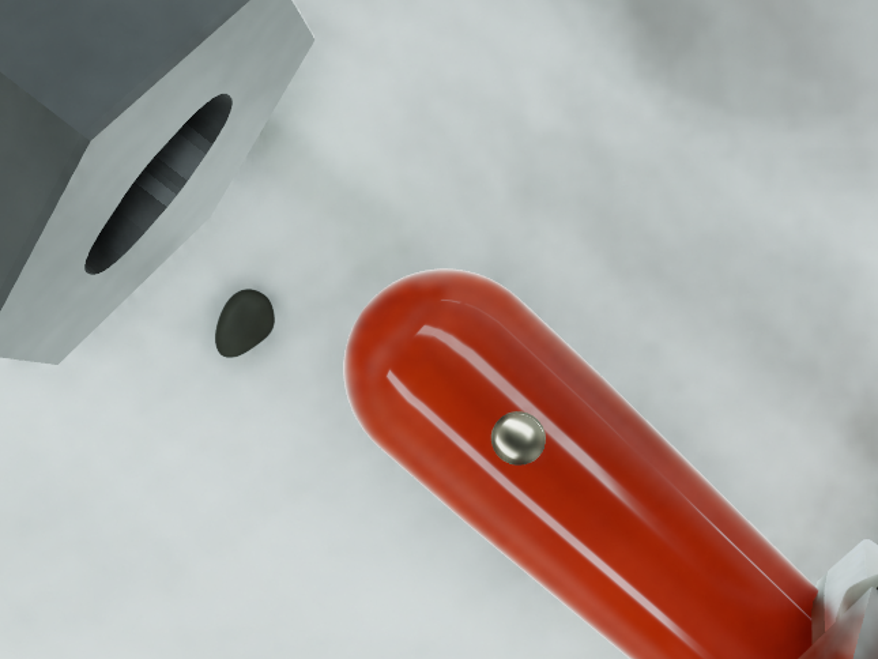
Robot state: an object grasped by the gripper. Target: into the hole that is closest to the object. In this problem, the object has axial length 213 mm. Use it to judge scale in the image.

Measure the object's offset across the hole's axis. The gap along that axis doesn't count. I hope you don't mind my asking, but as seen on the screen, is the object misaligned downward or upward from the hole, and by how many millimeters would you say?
Upward, 3.1 mm
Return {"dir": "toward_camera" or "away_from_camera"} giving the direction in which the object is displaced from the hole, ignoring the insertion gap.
{"dir": "away_from_camera"}
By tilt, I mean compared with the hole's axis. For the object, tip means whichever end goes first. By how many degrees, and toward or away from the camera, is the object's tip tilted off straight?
6 degrees, toward the camera.
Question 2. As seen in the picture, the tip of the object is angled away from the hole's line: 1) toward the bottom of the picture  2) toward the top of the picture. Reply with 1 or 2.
2
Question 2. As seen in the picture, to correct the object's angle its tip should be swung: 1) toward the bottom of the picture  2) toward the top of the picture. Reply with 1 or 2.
1
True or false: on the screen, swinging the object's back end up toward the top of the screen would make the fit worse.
False
